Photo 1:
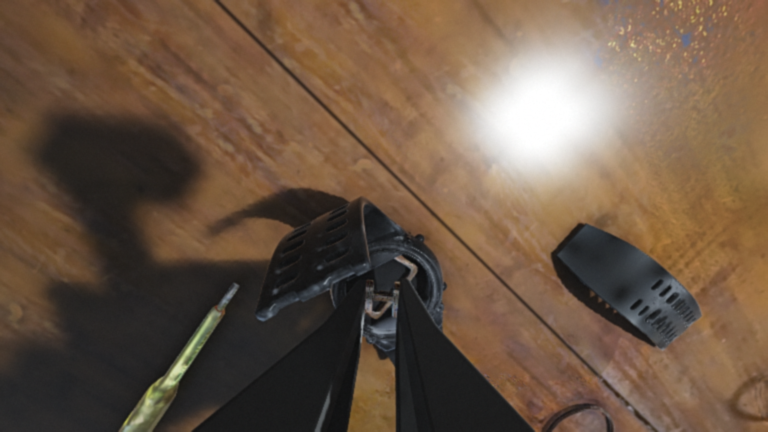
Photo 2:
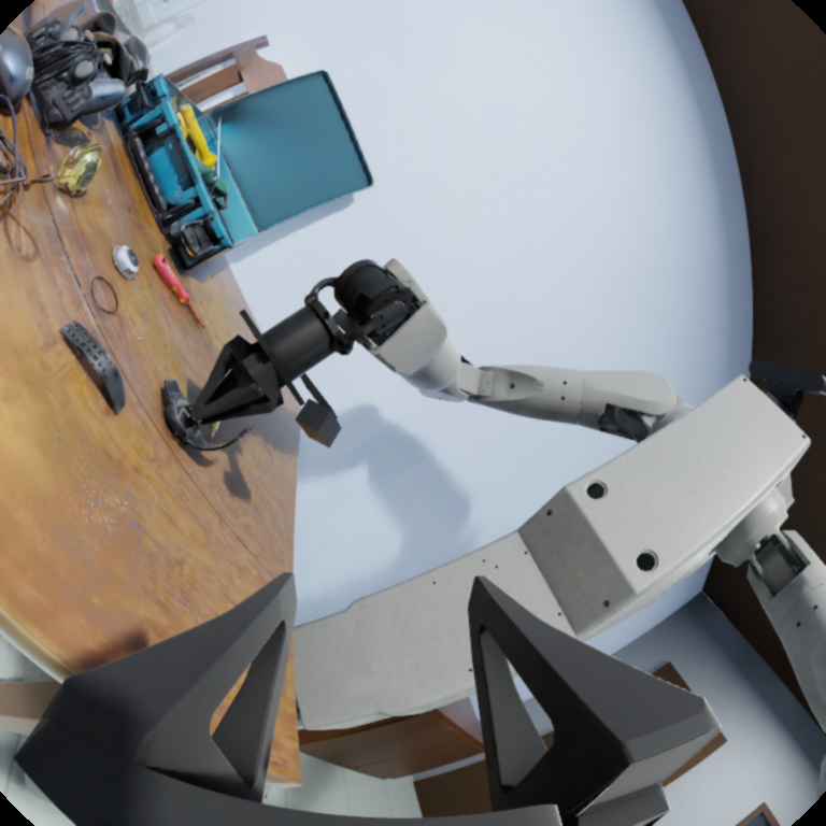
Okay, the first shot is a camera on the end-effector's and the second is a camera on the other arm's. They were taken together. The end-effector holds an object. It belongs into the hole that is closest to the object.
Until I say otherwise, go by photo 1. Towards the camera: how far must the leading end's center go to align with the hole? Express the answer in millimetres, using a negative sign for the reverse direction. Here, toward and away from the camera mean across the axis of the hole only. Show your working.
Photo 1: leading end at (383, 295), hole at (388, 293)
Photo 2: leading end at (194, 416), hole at (187, 415)
Let g be the gap along the axis, d the offset away from photo 1's camera, and s the offset to the right in photo 1
s ≈ -2.2 mm
In photo 1 it looks 0.5 mm out along the axis: 0.49 g + 0.87 d + 0.02 s = 0.5
In photo 2 it looks 6.8 mm out along the axis: 0.88 g + 0.21 d - 0.42 s = 6.8
Solving: g = 7.5 mm, d = -3.6 mm
Answer: -3.6
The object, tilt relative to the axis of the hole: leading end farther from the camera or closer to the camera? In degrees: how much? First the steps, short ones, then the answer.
Leading end at (383, 295)
10 mm back along its center line: (381, 312)
If it were straight, that would be at (384, 310)
The difference has a component of 1.6 px farther from the camera
At about 2.55 px/mm, that's 1.6 / 2.55 = 0.6 mm
Its back end leans asin(0.6 / 10) = 3° that way, so its leading end points closer to the camera
Answer: closer, 3°
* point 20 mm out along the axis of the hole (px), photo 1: (392, 322)
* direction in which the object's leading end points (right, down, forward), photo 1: [0.05, -0.32, 0.95]
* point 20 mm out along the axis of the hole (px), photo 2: (202, 407)
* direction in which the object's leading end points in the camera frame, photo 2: [-0.88, 0.44, -0.17]
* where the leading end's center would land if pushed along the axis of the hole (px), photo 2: (189, 419)
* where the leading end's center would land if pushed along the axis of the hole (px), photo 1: (382, 286)
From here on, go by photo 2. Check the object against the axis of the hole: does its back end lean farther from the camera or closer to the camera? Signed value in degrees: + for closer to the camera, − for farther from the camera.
-8
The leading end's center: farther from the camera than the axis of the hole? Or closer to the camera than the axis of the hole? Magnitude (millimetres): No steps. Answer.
farther, 0.4 mm
